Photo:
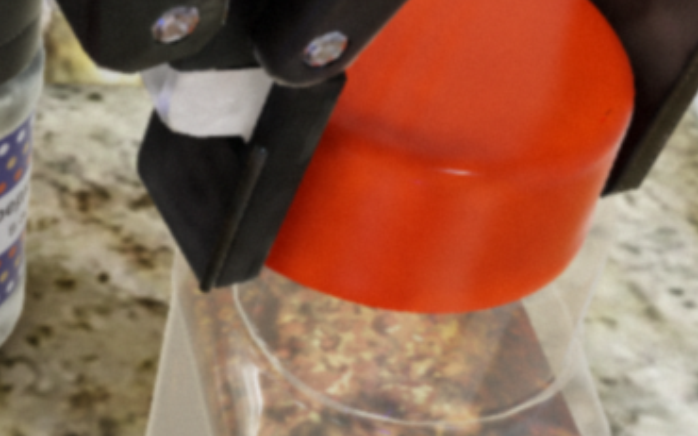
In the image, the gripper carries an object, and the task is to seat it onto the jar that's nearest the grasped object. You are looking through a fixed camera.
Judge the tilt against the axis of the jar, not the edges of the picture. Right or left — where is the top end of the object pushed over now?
It is pushed over to the right.
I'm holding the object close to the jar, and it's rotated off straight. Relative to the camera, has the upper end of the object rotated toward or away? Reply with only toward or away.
away
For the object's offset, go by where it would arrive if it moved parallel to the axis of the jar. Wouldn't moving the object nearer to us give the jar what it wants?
No
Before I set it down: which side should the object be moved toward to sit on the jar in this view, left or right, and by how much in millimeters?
Right, 8.2 millimeters
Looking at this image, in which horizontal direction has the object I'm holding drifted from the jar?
To the left.
